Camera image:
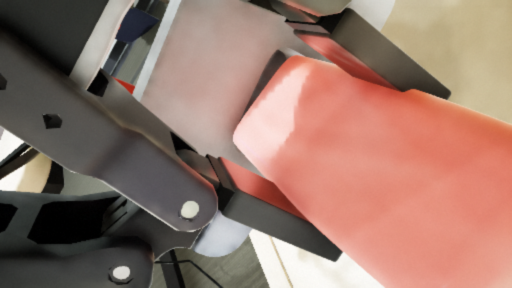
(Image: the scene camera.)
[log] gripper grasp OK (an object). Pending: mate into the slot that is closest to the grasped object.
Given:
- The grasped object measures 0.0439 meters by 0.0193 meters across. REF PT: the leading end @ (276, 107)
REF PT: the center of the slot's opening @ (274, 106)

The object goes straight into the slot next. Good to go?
No. Roll the object 12° counterclockwise, as seen from its rear end. Then slide it straight in.

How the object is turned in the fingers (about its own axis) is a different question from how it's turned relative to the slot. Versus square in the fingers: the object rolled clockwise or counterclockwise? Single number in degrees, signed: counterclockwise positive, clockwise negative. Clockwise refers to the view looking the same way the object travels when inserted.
-6

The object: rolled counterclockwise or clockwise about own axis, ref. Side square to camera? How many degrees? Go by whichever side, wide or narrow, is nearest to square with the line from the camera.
clockwise, 6°
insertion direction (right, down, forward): [-0.32, -0.33, 0.89]
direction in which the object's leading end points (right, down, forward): [-0.33, -0.32, 0.89]
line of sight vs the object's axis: 26°
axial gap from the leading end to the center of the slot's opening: 2.8 mm
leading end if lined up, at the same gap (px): (276, 108)
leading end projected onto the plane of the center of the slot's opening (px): (274, 106)
